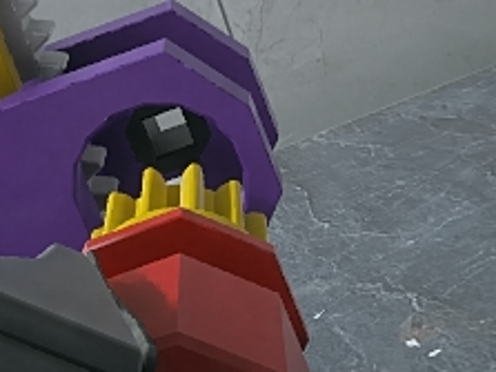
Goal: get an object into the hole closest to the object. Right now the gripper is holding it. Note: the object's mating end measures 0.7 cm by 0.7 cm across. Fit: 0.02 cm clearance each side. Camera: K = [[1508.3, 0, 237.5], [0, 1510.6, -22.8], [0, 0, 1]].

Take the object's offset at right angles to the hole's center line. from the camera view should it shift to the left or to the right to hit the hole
to the left

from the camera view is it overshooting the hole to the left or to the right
to the right

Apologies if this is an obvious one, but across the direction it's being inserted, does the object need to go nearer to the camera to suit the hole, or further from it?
further
